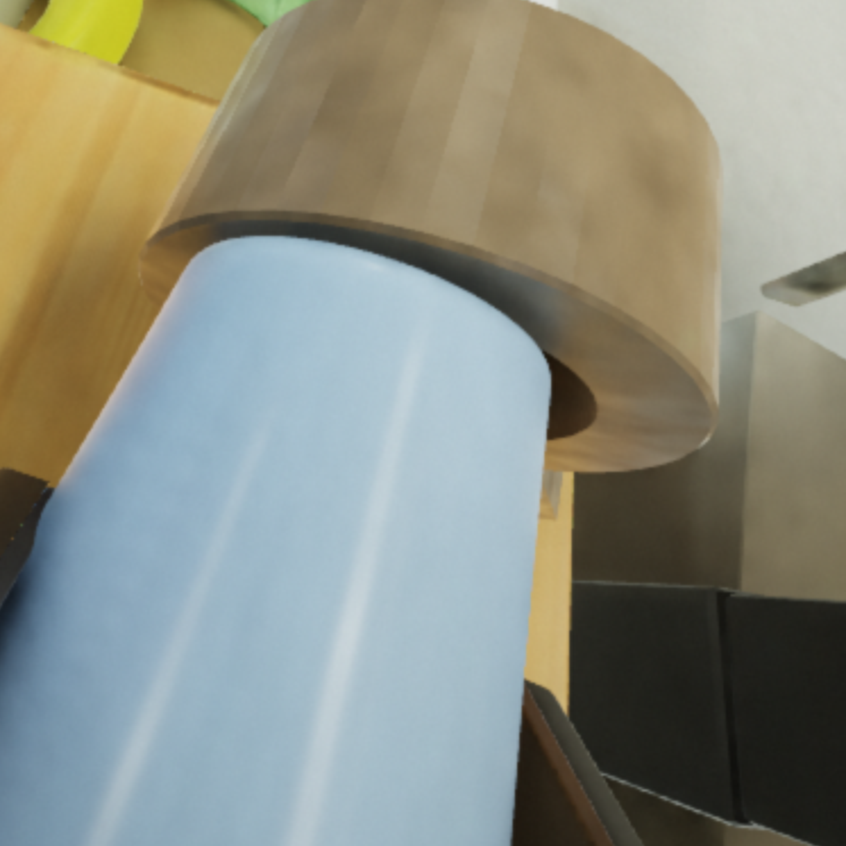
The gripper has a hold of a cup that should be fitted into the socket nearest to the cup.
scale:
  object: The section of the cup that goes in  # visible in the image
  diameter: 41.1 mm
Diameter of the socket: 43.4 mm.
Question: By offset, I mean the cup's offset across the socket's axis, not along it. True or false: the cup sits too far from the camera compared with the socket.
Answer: False

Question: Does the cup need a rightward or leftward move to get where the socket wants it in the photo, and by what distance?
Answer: Rightward, 5.8 mm
